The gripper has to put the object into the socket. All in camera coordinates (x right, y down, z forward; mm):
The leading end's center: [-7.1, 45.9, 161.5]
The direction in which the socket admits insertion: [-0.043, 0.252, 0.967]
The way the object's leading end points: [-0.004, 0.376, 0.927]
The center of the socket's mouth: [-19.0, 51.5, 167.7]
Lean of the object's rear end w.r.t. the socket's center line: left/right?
left
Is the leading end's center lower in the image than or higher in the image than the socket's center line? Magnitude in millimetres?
3.8 mm higher
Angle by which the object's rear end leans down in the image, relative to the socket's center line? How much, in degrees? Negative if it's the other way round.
-8
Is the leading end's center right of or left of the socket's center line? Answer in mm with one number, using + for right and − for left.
11.5
